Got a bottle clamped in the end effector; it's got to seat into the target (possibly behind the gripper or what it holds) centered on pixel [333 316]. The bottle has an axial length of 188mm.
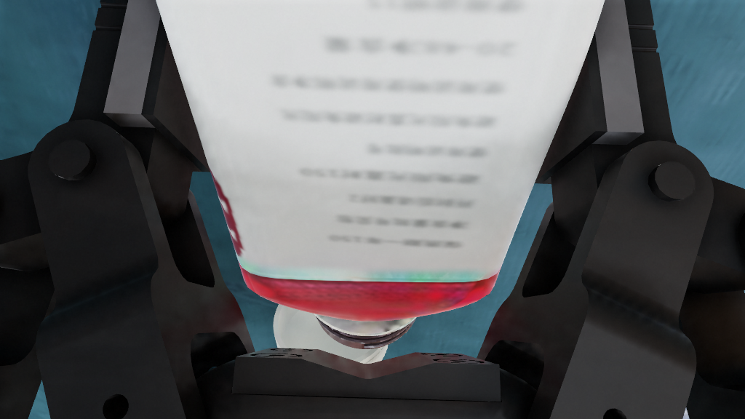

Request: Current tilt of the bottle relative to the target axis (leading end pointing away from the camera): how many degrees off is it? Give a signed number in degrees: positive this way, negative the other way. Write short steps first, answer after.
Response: If it were straight, the bottle would be seen about 38° from end-on
It's seen about 33° from end-on
Its rear end leans 38 - 33 = 5° toward the camera, so its leading end points away from the camera
Final answer: 5

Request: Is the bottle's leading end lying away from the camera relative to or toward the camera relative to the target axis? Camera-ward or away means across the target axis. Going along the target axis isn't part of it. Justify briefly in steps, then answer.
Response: Leading end at (365, 302), target at (333, 316)
Gap along the axis ≈ 9.0 mm
Pushed straight in, it lands at (364, 318)
Its miss has a component of 2.3 px toward the camera
Scale that way ≈ 2.34 px/mm
Offset = 2.3 / 2.34 = 1.0 mm
Final answer: toward

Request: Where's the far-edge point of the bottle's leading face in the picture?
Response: (364, 262)

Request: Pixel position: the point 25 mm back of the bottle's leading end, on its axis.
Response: (367, 256)

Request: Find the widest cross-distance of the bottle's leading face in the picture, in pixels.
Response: 100 px

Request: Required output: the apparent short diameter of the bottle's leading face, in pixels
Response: 86 px

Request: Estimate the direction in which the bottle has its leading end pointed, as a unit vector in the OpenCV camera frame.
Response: [-0.03, 0.71, 0.70]

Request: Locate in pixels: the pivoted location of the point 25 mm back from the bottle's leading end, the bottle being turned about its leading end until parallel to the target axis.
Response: (368, 250)
